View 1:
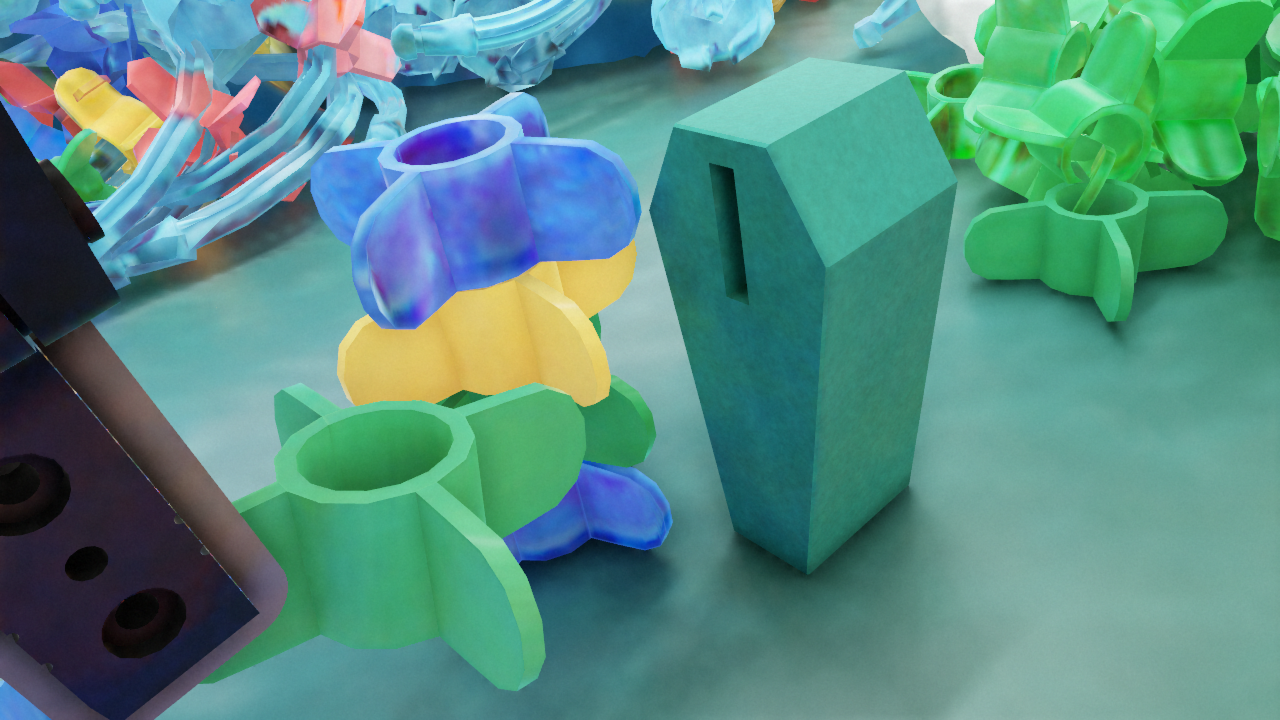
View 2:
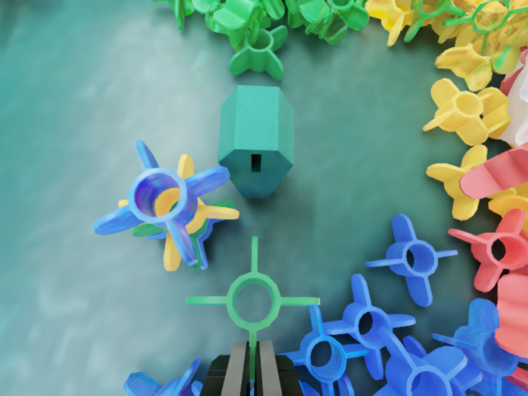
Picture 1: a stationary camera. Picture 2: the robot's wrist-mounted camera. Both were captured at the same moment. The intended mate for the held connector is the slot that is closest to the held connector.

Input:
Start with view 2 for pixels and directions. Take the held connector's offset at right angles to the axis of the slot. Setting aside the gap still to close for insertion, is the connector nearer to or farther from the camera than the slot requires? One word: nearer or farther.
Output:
farther
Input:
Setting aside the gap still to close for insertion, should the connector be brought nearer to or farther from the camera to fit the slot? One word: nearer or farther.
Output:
nearer
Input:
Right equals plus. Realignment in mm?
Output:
-0.7 mm
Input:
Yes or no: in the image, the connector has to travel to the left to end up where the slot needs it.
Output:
Yes
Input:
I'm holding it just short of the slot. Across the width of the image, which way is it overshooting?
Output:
To the right.
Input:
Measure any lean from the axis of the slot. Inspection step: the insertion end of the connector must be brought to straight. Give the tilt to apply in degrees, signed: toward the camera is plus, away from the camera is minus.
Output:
10°
